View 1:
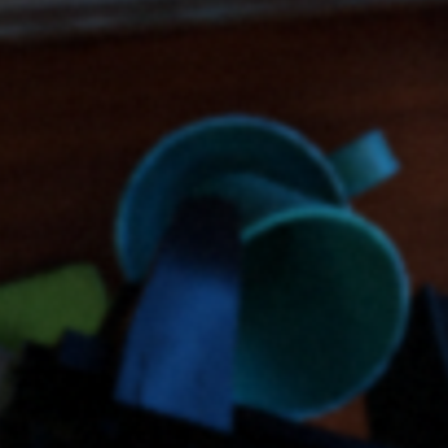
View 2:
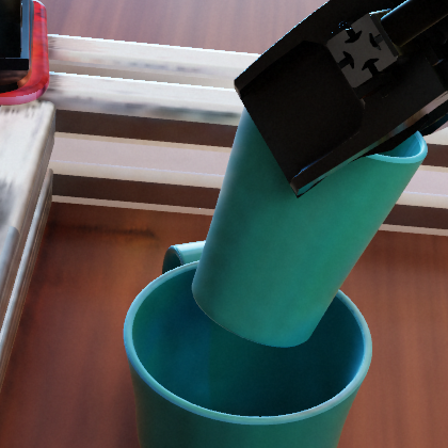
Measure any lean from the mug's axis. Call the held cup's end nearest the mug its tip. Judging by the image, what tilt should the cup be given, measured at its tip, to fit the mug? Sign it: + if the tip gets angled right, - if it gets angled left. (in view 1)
13°
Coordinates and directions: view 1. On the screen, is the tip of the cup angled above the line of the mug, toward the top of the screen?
Yes
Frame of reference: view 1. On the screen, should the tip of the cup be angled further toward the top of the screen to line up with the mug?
No
